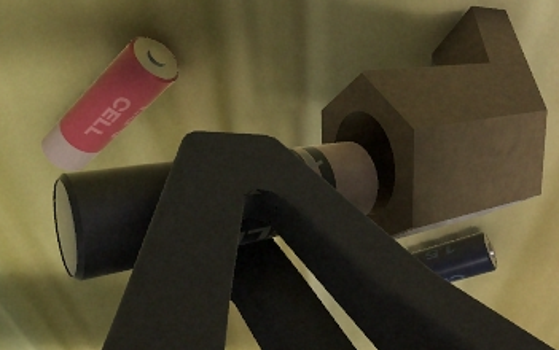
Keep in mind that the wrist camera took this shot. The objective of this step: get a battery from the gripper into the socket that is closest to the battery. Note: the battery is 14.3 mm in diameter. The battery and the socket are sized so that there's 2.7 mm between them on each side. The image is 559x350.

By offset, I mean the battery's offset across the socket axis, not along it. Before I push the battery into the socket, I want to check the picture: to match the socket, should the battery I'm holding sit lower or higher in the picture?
higher
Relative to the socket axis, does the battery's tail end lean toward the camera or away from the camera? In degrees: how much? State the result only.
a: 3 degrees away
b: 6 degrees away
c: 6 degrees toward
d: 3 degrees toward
c
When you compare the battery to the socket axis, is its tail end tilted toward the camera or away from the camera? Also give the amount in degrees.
Toward, 6 degrees
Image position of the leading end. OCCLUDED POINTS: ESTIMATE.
[358, 178]
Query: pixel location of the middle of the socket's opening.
[362, 163]
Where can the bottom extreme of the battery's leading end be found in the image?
[364, 215]
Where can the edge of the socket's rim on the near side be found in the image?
[393, 156]
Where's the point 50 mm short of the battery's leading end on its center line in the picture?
[68, 227]
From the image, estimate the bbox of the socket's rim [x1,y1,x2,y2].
[334, 111, 395, 214]
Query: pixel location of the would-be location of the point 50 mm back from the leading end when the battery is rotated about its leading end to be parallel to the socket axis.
[64, 235]
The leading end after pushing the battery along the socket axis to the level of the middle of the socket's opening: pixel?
[364, 177]
